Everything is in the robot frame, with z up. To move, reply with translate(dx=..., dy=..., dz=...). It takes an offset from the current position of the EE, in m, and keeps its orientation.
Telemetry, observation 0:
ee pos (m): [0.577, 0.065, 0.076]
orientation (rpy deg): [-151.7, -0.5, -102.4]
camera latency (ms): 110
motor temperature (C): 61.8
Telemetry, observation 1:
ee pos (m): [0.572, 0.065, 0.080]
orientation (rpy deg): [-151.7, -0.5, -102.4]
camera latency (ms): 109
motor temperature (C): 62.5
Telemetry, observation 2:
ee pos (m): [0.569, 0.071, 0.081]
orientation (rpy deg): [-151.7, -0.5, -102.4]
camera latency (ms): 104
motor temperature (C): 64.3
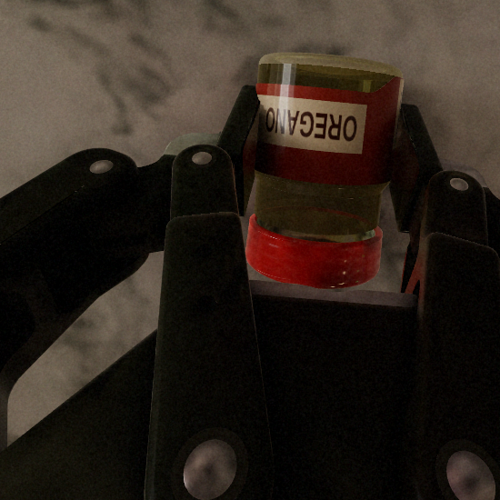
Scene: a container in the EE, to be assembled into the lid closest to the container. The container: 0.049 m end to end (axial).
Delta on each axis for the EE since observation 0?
[-0.008, 0.006, 0.005]
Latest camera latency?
104 ms
